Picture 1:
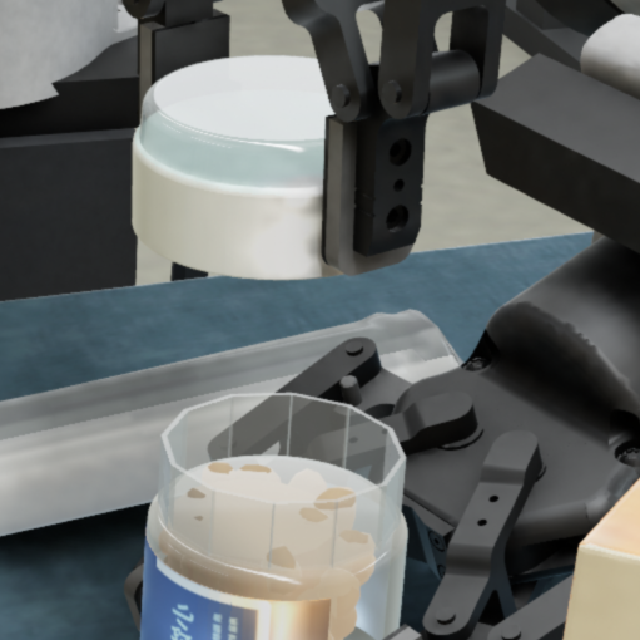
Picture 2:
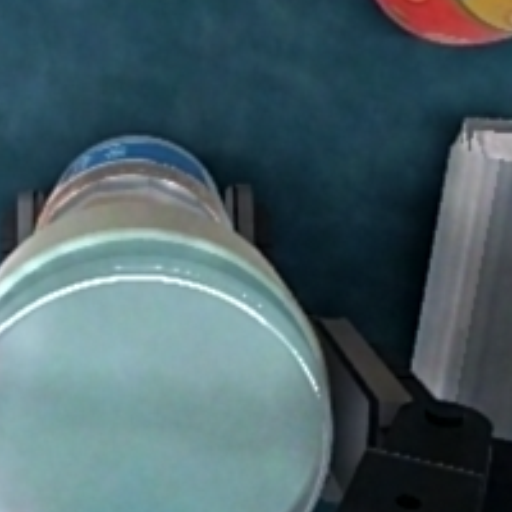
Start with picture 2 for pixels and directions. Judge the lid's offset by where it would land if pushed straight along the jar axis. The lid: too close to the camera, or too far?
Too close
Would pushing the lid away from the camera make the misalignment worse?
No
